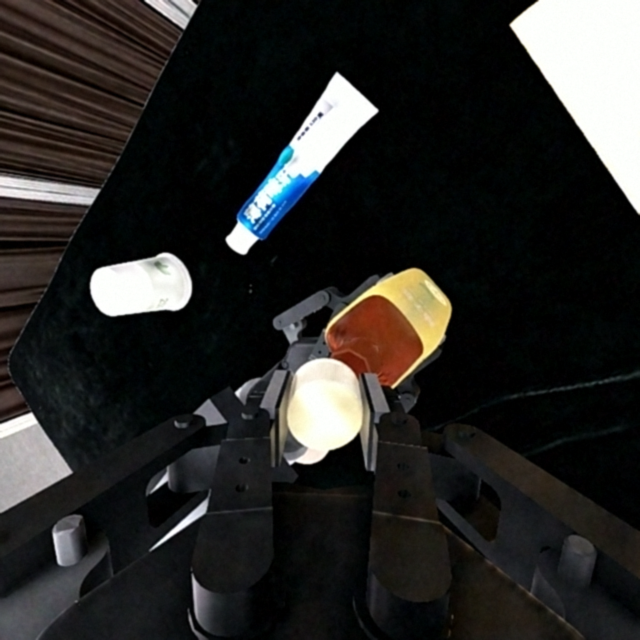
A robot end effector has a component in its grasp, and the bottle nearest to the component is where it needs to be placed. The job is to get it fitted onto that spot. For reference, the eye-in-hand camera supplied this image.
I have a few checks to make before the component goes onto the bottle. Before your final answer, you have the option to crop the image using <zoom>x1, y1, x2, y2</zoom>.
<zoom>240, 320, 370, 450</zoom>
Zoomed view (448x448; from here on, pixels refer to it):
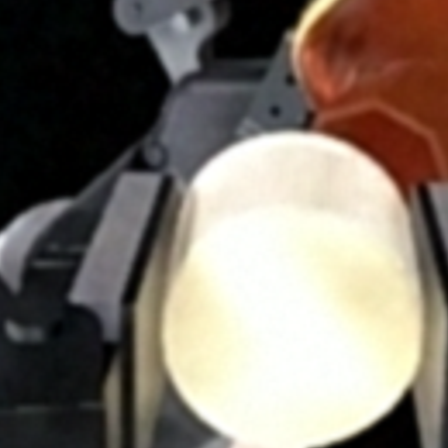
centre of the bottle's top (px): (373, 181)
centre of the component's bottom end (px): (296, 241)
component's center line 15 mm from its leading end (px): (294, 294)
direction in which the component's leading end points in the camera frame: [0.03, -0.23, 0.97]
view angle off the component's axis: 24 degrees
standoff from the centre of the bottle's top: 18.9 mm
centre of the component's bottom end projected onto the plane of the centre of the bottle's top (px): (344, 192)
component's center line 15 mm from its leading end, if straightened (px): (249, 289)
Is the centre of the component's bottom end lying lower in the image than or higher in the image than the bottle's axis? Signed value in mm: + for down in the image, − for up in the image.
2.2
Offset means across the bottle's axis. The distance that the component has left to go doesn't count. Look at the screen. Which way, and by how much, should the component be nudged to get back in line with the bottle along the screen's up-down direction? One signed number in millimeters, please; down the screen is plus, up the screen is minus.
-2.2 mm
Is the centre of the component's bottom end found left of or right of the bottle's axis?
left
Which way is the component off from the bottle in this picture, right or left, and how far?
Left, 4.2 mm
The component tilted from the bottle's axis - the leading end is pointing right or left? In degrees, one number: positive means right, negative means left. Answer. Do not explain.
-21
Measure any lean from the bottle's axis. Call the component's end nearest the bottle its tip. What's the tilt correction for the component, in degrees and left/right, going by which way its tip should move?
21° right
